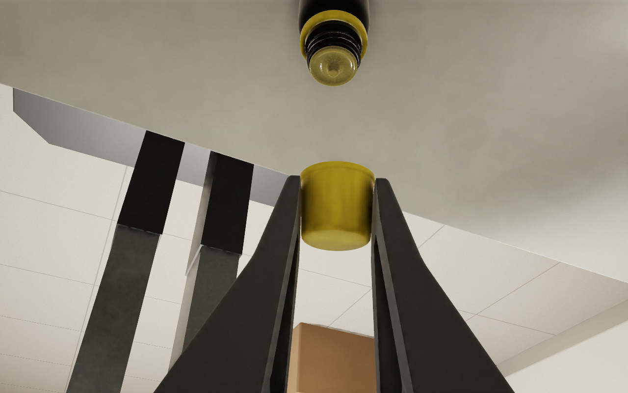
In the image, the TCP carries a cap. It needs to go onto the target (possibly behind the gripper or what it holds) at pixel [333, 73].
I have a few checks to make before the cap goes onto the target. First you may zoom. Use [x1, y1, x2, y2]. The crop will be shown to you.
[220, 0, 500, 280]
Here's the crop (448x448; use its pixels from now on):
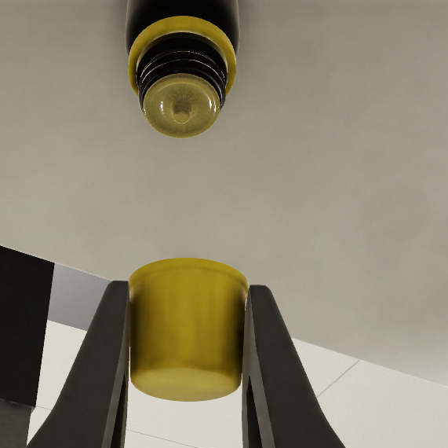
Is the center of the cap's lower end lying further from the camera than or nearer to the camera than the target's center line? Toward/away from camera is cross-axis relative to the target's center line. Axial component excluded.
Further
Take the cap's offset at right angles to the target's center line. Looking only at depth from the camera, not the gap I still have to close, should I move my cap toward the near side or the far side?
Toward the near side.
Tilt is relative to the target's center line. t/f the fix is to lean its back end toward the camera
true
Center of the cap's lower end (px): [188, 285]
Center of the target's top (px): [181, 117]
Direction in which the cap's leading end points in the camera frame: [0.04, -0.91, 0.41]
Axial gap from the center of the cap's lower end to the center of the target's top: 37.0 mm
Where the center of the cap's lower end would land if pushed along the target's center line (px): [188, 149]
